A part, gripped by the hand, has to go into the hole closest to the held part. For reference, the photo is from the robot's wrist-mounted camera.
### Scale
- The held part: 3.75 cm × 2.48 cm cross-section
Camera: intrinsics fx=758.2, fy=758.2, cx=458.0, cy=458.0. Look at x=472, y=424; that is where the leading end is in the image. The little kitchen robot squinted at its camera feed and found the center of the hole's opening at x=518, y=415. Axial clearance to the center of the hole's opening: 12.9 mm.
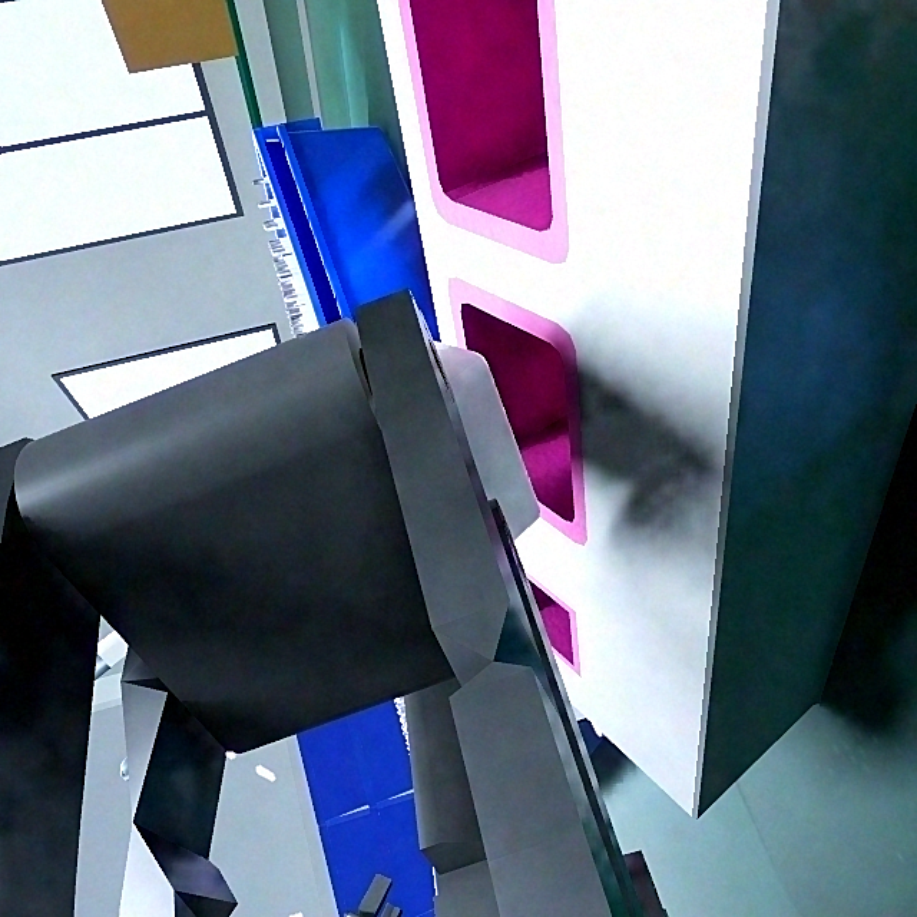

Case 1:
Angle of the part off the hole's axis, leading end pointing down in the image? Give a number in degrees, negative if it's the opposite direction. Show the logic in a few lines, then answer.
Leading end at x=472, y=424
50 mm back along its center line: x=252, y=604
If it were straight, that would be at x=226, y=567
The difference has a component of 46.1 px down in the image
At about 6.29 px/mm, that's 46.1 / 6.29 = 7.3 mm
Its back end leans asin(7.3 / 50) = 8° that way, so its leading end points up in the image
Answer: -8
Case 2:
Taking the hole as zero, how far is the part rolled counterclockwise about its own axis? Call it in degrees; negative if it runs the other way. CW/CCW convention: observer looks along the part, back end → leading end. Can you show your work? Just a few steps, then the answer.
Across its leading end, its midline runs from x=438, y=338 to x=502, y=498
Matched to the hole, that would run from x=448, y=342 to x=492, y=493
So it's rolled about 8° counterclockwise
Answer: 8
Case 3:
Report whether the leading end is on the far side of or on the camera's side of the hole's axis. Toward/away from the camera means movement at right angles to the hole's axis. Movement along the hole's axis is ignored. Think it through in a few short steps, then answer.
Leading end at x=472, y=424, hole at x=518, y=415
Gap along the axis ≈ 12.9 mm
Pushed straight in, it lands at x=525, y=394
Its miss has a component of 17.0 px towards the camera
Scale that way ≈ 2.51 px/mm
Offset = 17.0 / 2.51 = 6.8 mm
Answer: Camera's side
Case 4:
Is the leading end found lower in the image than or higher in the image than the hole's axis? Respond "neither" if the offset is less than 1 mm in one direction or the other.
Higher
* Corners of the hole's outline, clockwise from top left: x=458, y=297, x=562, y=349, x=575, y=528, x=485, y=463
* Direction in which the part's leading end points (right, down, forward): [0.71, -0.59, 0.39]
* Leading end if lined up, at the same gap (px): x=467, y=445
